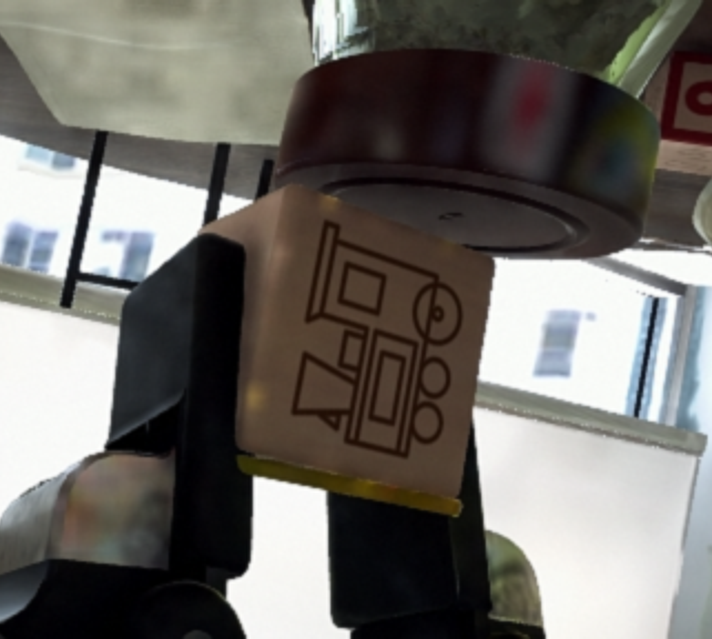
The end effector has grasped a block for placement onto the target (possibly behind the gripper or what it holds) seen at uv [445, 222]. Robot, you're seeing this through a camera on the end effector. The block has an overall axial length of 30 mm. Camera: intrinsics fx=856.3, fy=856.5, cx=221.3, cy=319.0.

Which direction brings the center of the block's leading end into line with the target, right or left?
right
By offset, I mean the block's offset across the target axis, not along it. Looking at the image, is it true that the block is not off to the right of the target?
Yes
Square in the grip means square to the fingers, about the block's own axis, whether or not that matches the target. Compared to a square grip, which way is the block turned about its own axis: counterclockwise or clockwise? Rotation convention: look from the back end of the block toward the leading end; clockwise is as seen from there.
counterclockwise
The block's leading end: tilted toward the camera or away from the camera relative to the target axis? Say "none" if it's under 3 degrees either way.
away
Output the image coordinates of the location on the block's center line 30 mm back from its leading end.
(287, 478)
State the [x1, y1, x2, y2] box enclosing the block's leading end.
[193, 178, 506, 284]
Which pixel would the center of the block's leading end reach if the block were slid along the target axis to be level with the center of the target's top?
(345, 200)
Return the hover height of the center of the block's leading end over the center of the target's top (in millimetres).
5 mm
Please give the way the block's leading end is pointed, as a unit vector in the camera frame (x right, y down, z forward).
[0.22, -0.96, 0.16]
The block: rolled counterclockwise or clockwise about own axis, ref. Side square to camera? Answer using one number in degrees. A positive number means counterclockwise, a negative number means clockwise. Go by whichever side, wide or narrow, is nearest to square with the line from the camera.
-26
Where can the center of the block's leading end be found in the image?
(336, 240)
